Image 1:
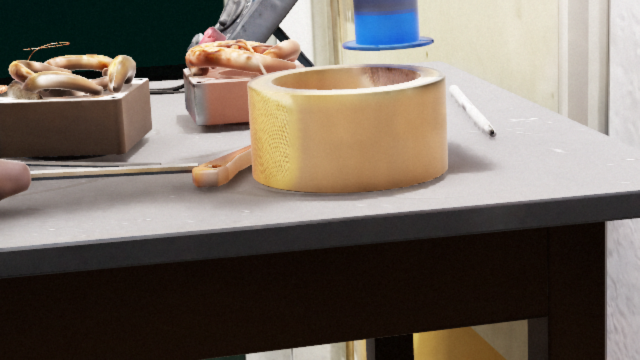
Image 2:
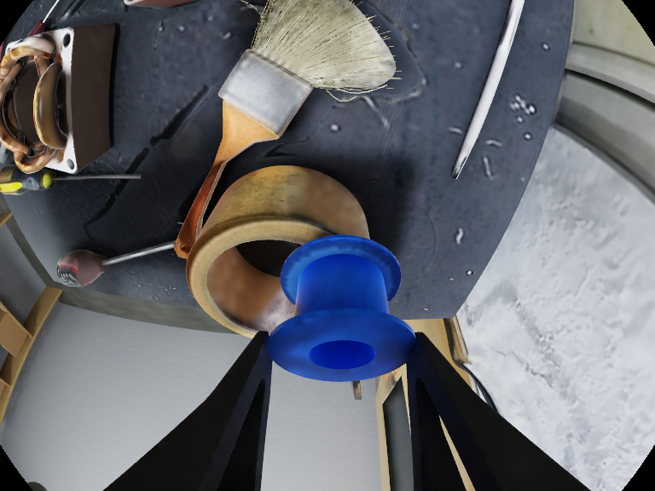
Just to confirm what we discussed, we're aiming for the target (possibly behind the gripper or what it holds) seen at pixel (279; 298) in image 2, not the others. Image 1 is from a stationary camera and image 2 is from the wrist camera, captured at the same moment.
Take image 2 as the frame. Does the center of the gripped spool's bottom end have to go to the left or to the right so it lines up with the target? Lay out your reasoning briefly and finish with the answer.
Leading end at (341,282), target at (279,298)
Gap along the axis ≈ 12.0 mm
Pushed straight in, it lands at (340,262)
Its miss has a component of 58.3 px to the right
Scale that way ≈ 2.06 px/mm
Offset = 58.3 / 2.06 = 28.3 mm
Answer: Left
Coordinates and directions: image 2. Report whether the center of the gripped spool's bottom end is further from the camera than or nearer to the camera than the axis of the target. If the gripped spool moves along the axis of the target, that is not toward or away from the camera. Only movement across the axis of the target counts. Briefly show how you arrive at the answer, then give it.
Image 2: leading end at (341,282), target at (279,298)
Image 1: leading end at (388,45), target at (346,77)
Let g be the gap along the axis, d the offset away from image 2's camera, and s the offset to the right in image 2
s ≈ 28.3 mm
In image 2 it looks -10.6 mm out along the axis: 0.8 g + 0.6 d - 0.08 s = -10.6
In image 1 it looks 16.8 mm out along the axis: 0.99 g - 0.14 d + 0.02 s = 16.8
Solving: g = 12.1 mm, d = -30.1 mm
Answer: Nearer
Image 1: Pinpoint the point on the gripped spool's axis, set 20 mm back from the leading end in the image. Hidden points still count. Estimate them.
(386,8)
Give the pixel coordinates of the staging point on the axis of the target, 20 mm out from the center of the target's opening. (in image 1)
(345,39)
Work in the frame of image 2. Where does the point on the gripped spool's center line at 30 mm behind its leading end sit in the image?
(342,346)
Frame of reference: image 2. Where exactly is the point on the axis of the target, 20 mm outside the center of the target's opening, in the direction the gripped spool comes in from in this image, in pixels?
(274,330)
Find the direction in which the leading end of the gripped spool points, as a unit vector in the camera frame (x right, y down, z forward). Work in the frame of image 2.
[0.01, -0.64, 0.77]
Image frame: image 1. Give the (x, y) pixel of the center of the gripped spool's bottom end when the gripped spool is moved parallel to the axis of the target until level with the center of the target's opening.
(388,66)
